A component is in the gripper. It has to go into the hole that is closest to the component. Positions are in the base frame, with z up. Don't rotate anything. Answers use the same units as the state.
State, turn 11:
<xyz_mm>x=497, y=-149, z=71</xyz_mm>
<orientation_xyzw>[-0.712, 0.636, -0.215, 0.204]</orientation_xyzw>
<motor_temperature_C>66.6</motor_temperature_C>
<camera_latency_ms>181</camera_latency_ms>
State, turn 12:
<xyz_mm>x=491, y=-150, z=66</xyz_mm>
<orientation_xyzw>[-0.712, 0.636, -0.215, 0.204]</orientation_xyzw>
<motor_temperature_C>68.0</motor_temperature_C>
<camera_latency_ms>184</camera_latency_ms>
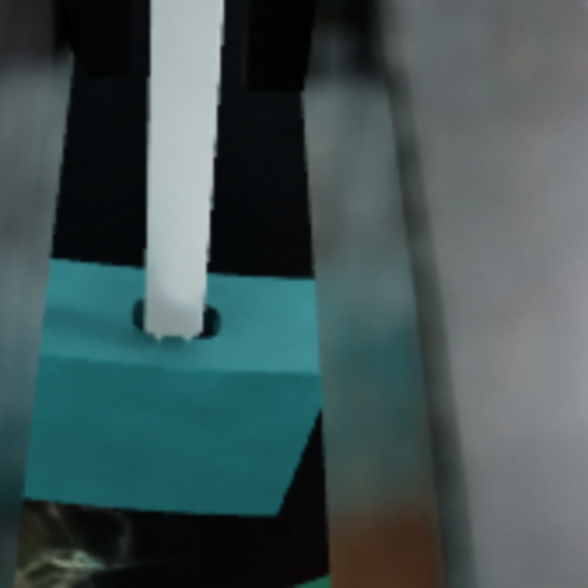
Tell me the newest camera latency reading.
184 ms
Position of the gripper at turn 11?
x=497, y=-149, z=71
